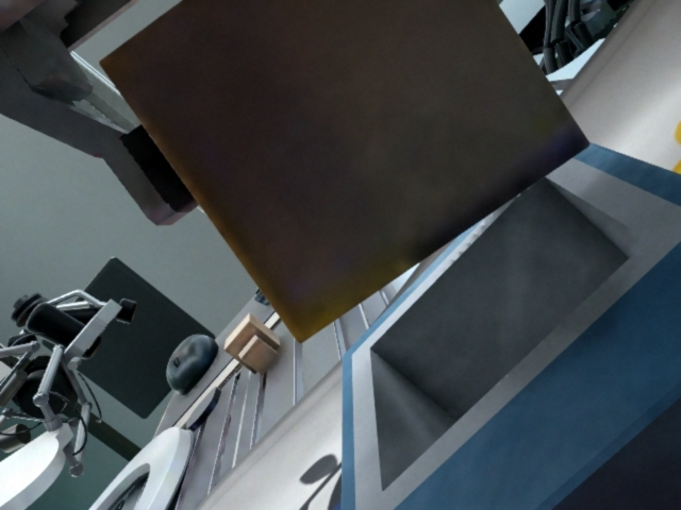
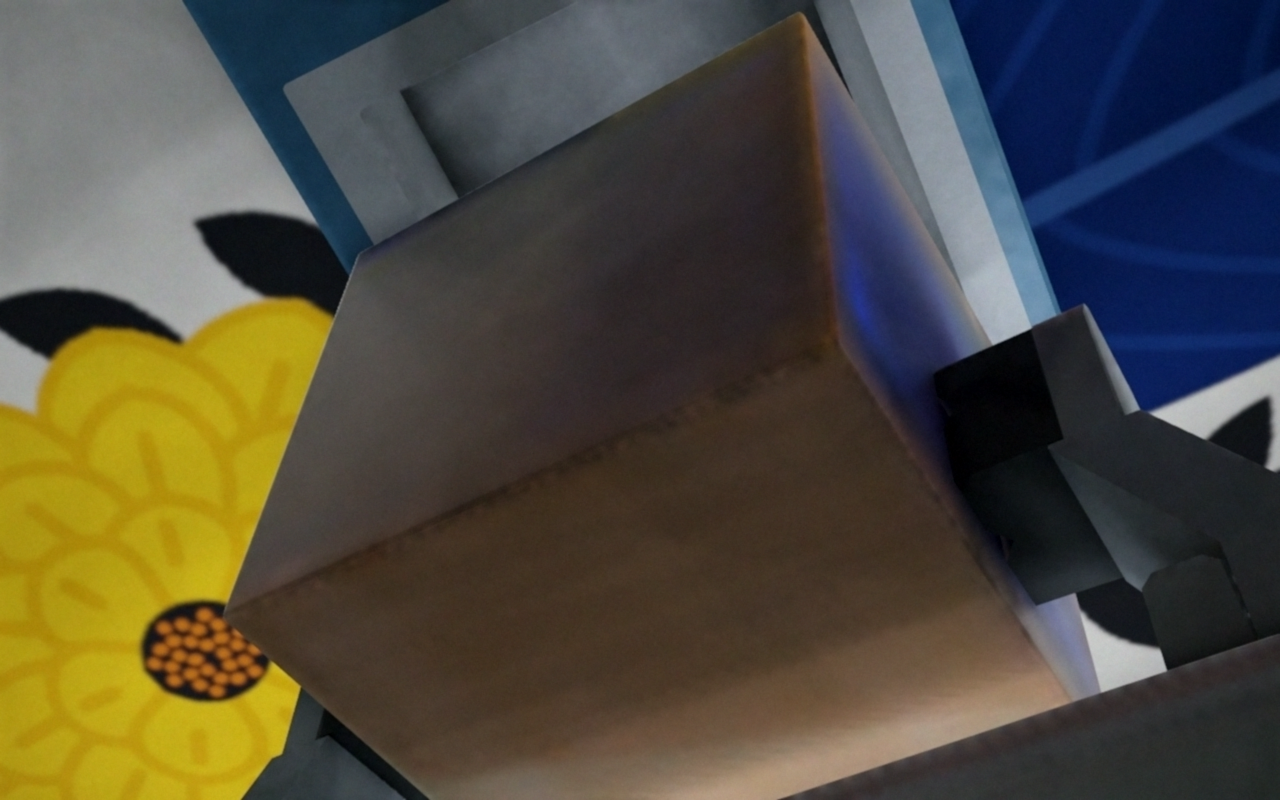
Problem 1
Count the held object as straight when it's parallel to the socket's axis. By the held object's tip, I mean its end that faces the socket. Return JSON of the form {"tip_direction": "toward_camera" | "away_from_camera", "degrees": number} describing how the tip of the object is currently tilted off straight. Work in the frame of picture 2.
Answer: {"tip_direction": "toward_camera", "degrees": 10.8}
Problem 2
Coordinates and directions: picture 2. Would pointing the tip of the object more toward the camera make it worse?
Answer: Yes
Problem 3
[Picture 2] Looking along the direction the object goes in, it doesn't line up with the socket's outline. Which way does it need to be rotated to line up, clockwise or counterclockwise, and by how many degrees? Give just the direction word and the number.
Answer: clockwise 7.1
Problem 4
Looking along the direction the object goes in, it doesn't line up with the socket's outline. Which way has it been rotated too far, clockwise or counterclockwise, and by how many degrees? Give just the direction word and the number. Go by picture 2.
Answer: counterclockwise 7.1
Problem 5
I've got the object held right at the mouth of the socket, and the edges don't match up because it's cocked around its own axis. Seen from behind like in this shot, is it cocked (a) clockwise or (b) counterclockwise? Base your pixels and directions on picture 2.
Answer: b
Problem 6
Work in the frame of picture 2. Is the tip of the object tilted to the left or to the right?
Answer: The tip is tilted to the right.
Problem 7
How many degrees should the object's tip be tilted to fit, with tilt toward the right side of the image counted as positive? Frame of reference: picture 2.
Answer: -11.7°
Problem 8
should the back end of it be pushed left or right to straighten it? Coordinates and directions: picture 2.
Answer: right
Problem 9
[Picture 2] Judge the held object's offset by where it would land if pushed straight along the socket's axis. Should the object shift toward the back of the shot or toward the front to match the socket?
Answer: Toward the front
